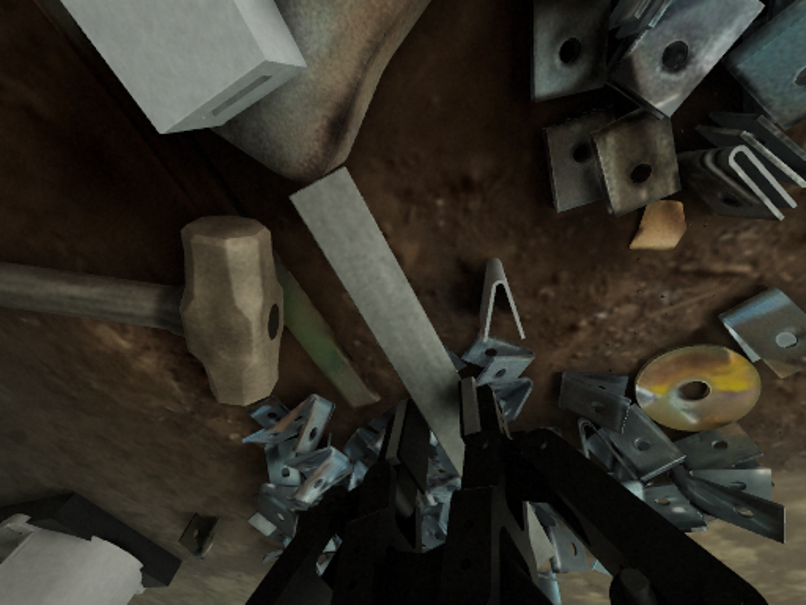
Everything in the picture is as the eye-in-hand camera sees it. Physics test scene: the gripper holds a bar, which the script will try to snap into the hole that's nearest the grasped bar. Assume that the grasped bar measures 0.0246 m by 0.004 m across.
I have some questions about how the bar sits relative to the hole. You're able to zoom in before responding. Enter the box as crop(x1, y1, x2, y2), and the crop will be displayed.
crop(150, 30, 570, 450)
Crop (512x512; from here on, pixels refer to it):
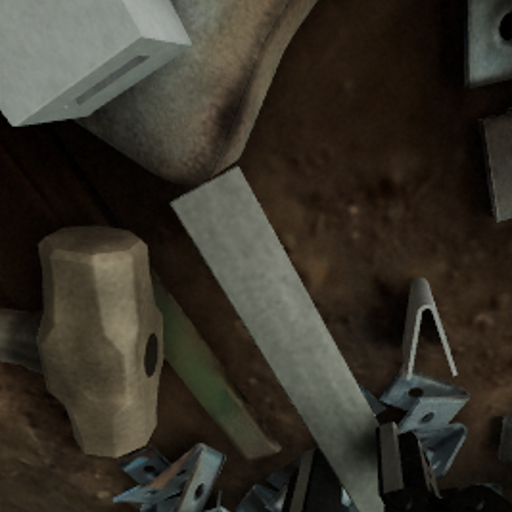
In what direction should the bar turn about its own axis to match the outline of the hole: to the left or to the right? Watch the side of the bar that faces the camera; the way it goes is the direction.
left
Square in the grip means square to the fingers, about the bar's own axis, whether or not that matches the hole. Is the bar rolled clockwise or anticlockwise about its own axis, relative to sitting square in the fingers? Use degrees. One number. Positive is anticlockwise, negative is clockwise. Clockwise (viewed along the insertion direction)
-24
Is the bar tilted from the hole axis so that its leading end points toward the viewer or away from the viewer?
away
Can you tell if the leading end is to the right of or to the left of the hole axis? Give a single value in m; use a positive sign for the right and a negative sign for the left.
0.010
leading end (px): (203, 184)
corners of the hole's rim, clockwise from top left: (61, 108), (137, 55), (150, 56), (77, 106)
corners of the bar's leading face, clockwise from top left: (168, 202), (238, 164), (237, 167), (169, 203)
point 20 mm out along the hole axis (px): (148, 152)
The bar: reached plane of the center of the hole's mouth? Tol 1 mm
no
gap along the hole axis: 0.035 m
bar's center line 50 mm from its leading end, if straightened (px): (277, 312)
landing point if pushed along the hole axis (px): (135, 65)
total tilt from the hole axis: 10°
